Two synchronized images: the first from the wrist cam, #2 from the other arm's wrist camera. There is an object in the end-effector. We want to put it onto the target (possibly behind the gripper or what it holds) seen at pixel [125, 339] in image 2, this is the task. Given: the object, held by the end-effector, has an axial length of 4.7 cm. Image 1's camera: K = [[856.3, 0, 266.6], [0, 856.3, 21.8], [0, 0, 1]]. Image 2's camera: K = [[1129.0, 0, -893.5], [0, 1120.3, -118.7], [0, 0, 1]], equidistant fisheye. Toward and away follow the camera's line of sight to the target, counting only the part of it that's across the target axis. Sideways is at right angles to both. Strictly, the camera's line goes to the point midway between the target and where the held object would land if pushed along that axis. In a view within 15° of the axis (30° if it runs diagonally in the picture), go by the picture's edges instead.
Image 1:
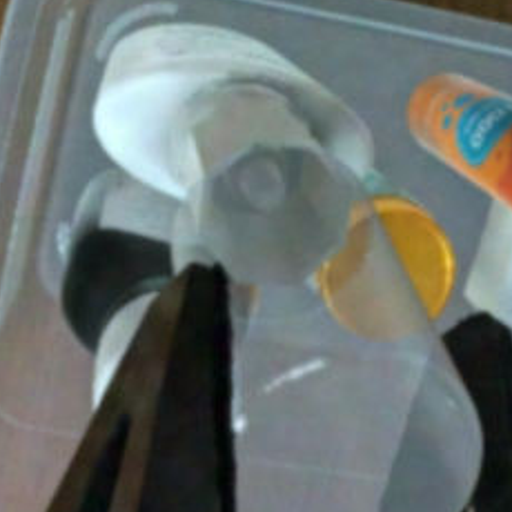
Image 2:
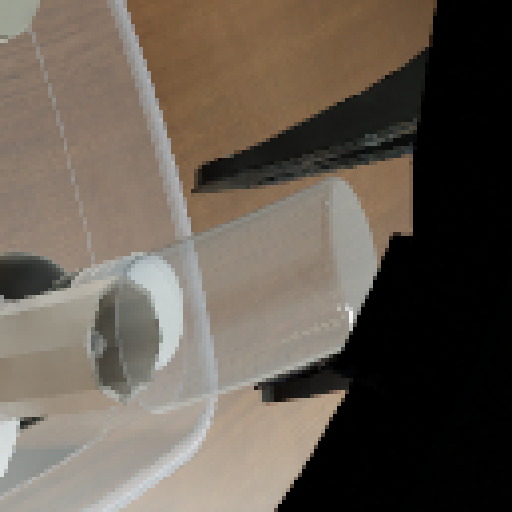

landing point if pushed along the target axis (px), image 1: (268, 224)
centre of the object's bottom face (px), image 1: (274, 236)
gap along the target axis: 5.7 mm
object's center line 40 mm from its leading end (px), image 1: (333, 432)
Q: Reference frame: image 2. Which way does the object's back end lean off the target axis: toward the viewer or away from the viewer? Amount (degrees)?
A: away, 11 degrees
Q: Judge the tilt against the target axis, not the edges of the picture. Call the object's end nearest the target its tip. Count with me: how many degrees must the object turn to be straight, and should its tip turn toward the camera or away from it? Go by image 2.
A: 11 degrees, away from the camera.
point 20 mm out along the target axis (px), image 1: (299, 257)
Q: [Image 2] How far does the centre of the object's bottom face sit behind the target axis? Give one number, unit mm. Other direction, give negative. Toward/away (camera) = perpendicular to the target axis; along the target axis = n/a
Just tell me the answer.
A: 2.4
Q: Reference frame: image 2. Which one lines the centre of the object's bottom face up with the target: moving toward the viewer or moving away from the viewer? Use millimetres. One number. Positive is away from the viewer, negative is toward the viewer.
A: -2.4
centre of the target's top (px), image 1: (276, 211)
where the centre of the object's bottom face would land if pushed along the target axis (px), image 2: (132, 338)
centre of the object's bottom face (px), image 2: (152, 334)
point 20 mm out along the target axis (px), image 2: (200, 322)
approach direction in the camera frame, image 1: [-0.15, -0.09, 0.98]
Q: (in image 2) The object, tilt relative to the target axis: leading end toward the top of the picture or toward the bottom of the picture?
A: down
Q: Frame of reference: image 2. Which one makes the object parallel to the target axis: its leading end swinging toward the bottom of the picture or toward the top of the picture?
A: up
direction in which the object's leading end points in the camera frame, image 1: [-0.15, -0.30, 0.94]
